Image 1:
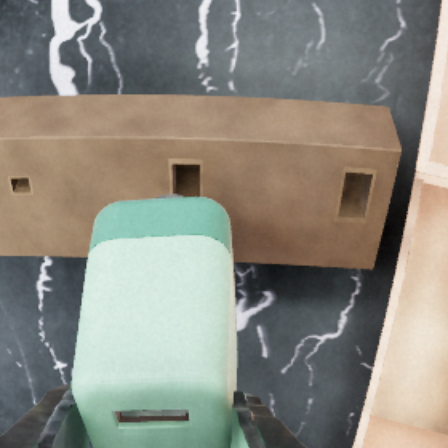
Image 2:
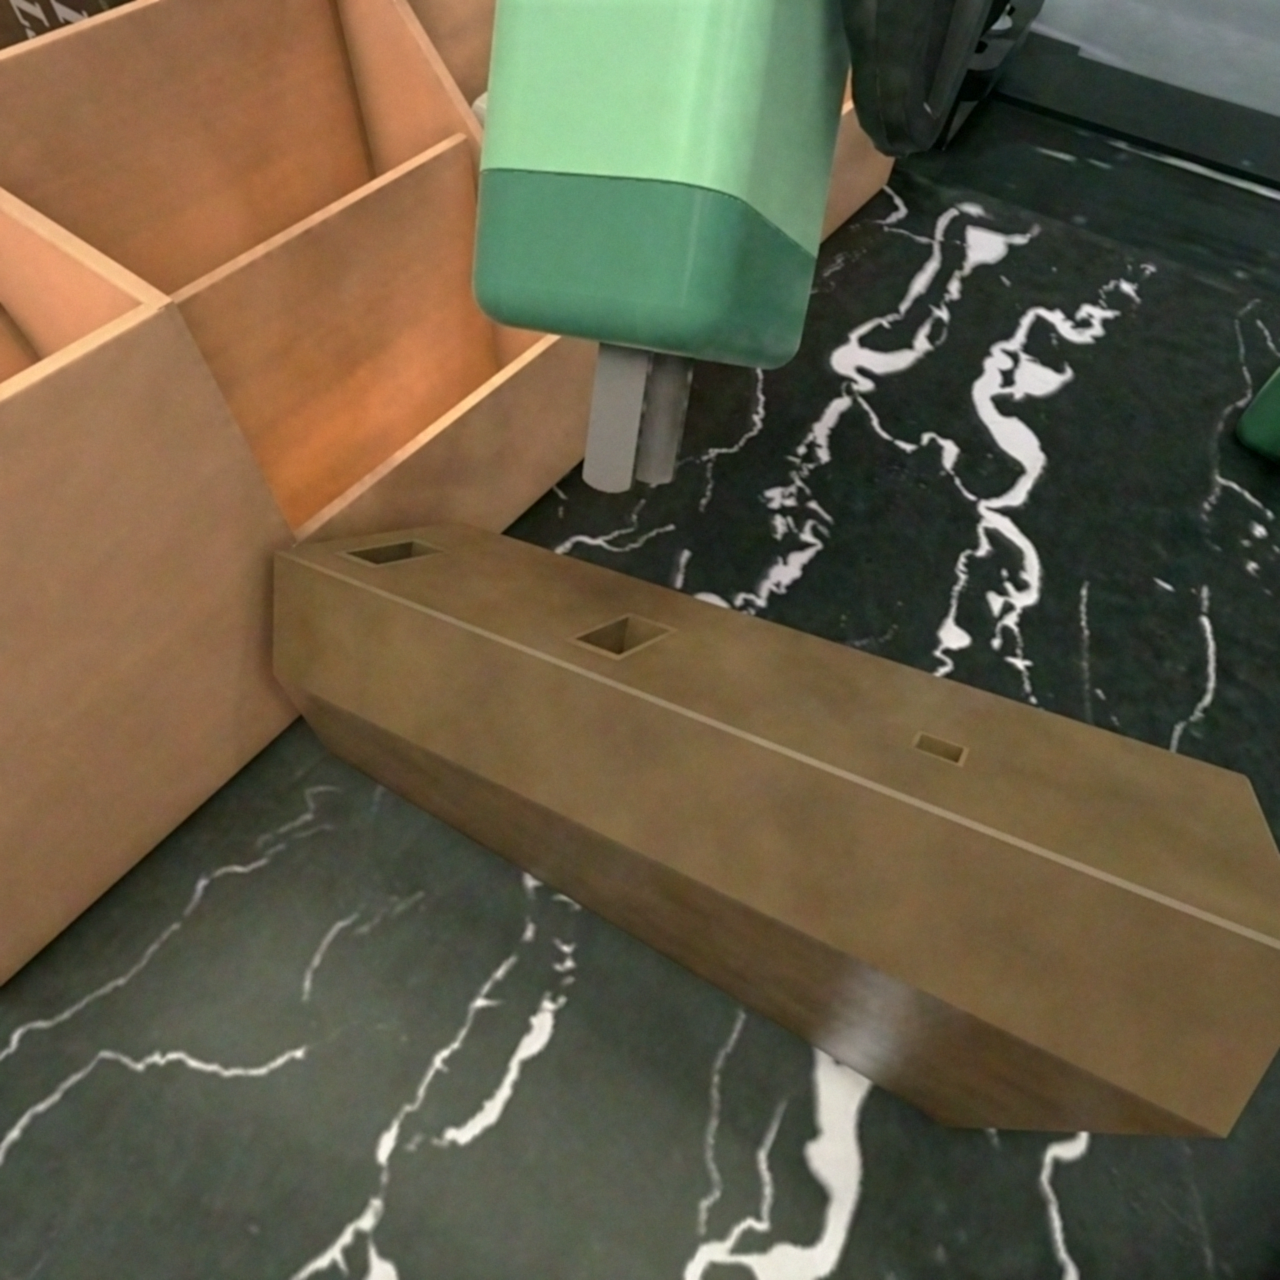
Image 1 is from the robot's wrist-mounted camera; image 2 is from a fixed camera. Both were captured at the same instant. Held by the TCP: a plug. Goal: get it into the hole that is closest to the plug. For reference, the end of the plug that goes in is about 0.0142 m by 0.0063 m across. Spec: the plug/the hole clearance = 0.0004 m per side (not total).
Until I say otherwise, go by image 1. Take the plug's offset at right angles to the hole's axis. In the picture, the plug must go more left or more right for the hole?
More right
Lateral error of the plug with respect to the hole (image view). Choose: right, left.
Left
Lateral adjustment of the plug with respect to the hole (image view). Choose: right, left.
Right
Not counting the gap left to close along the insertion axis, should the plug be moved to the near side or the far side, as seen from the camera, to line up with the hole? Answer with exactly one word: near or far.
far
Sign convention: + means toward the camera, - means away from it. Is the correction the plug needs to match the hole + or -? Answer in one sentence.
The correction is -.
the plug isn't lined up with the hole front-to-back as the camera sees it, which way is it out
forward, toward the camera
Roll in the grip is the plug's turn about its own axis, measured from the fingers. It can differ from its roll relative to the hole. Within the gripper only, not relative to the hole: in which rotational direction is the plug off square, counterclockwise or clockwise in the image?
Counterclockwise
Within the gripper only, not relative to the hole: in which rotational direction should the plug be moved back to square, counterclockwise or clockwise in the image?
Clockwise
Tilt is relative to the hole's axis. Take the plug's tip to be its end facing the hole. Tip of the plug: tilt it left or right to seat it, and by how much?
Right by 2°
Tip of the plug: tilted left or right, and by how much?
Left by 2°
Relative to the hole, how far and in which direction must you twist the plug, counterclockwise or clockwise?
Twist it 5° clockwise.
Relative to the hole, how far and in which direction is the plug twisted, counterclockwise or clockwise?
It's twisted 5° counterclockwise.
